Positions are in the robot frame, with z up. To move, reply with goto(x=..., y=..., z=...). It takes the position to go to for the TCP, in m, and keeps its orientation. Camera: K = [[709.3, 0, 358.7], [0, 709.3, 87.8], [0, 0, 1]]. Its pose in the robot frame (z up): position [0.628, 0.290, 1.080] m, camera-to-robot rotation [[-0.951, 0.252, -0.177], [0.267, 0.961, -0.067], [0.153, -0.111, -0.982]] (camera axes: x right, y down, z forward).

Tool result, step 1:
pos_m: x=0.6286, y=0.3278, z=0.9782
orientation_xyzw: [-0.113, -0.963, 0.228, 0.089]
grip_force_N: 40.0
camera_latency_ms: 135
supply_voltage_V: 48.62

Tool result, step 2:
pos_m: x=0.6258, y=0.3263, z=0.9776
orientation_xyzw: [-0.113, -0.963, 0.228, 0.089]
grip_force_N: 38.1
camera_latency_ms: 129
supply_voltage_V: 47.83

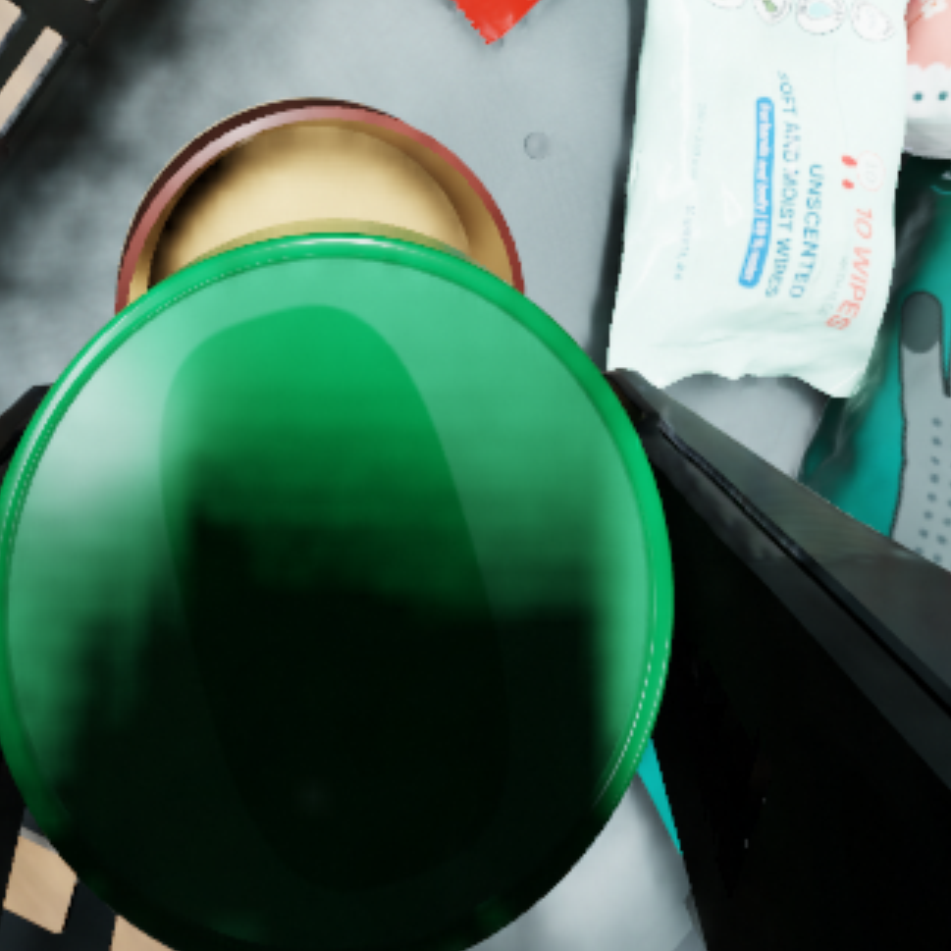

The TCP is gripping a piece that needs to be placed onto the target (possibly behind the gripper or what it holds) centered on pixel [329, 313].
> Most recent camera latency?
129 ms
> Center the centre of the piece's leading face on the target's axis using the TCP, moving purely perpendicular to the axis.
goto(x=0.6199, y=0.3078, z=0.9776)
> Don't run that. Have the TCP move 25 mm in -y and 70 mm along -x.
goto(x=0.5558, y=0.3013, z=0.9776)
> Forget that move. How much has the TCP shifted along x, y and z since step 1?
x=-0.0028, y=-0.0015, z=-0.0006
